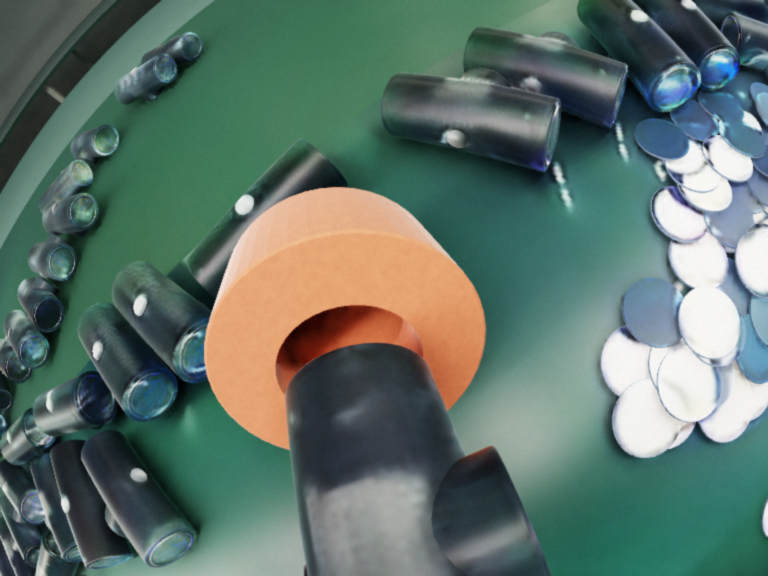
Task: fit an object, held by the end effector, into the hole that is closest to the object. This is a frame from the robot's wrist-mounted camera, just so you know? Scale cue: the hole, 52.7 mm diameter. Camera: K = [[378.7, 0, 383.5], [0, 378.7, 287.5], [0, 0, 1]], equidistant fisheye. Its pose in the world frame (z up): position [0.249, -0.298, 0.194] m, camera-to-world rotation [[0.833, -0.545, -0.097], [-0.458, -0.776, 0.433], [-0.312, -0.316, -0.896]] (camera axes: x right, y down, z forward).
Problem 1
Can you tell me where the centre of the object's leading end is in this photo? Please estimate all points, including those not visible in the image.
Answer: (358, 389)

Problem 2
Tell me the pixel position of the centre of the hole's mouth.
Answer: (350, 369)

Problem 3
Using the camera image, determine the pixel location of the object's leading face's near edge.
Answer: (348, 342)

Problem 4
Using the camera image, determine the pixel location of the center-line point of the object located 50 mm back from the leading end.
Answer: (398, 541)

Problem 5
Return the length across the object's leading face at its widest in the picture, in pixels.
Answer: 146 px

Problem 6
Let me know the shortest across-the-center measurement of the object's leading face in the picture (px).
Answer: 84 px

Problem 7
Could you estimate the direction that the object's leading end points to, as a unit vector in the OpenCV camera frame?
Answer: [-0.23, -0.62, 0.75]

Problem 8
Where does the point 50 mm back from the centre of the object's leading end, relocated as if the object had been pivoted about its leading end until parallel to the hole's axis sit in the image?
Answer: (394, 531)

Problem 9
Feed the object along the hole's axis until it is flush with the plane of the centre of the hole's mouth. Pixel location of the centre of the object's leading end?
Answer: (352, 363)

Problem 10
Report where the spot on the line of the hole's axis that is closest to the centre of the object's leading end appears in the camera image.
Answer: (356, 395)

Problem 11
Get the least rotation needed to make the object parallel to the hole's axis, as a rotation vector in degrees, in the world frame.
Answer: [-10, 2, 4]

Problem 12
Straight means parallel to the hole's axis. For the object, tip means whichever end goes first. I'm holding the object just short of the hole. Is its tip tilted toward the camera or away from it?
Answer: Toward the camera.

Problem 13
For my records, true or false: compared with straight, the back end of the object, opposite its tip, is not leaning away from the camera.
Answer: False

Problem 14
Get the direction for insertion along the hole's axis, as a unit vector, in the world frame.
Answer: [0.00, 0.84, -0.55]

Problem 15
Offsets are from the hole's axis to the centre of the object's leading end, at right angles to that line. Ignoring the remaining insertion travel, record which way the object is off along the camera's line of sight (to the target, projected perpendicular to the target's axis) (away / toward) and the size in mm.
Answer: Toward, 2.5 mm

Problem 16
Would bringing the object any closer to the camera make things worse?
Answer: Yes

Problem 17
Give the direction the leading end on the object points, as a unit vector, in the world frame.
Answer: [0.07, 0.91, -0.40]

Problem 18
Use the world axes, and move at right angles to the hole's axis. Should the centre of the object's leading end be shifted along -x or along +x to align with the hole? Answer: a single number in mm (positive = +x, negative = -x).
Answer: -2.0

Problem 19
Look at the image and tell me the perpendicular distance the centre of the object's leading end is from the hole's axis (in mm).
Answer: 2.7 mm
